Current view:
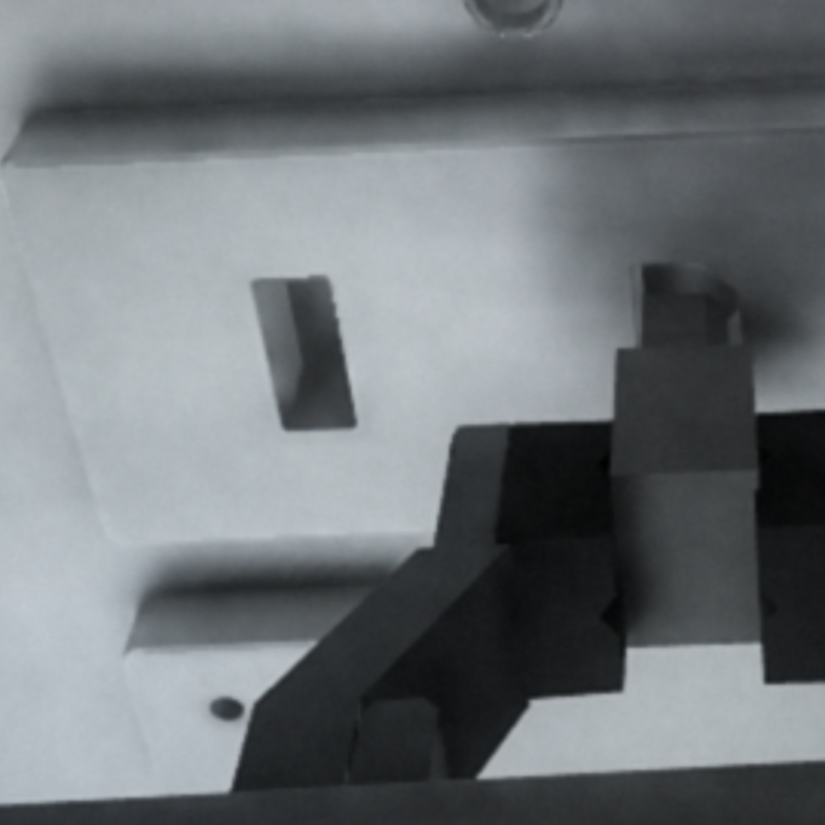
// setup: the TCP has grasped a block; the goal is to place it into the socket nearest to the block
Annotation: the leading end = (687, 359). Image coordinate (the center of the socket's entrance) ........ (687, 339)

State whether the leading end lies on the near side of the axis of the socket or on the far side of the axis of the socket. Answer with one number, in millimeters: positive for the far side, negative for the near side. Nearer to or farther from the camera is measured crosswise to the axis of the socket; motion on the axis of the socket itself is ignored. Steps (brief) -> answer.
Leading end at (687, 359), socket at (687, 339)
Gap along the axis ≈ 1.1 mm
Pushed straight in, it lands at (687, 351)
Its miss has a component of 11.9 px to the far side
Scale that way ≈ 7.82 px/mm
Offset = 11.9 / 7.82 = 1.5 mm
Answer: 1.5

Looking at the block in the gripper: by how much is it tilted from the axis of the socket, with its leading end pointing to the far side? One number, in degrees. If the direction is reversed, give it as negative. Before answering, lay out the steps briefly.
Leading end at (687, 359)
20 mm back along its center line: (688, 511)
If it were straight, that would be at (684, 511)
The difference has a component of 0.1 px to the near side
At about 8.16 px/mm, that's 0.1 / 8.16 = 0.0 mm
Its tail end leans asin(0.0 / 20) = 0° that way
Answer: 0

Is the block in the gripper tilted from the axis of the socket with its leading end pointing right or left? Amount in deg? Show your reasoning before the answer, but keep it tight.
Leading end at (687, 359)
20 mm back along its center line: (688, 511)
If it were straight, that would be at (684, 511)
The difference has a component of 3.4 px right
At about 11.27 px/mm, that's 3.4 / 11.27 = 0.3 mm
Its tail end leans asin(0.3 / 20) = 1° that way, so its leading end points left
Answer: 1° left

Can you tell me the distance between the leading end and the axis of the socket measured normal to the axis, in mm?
1.5

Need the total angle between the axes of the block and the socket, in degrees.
1
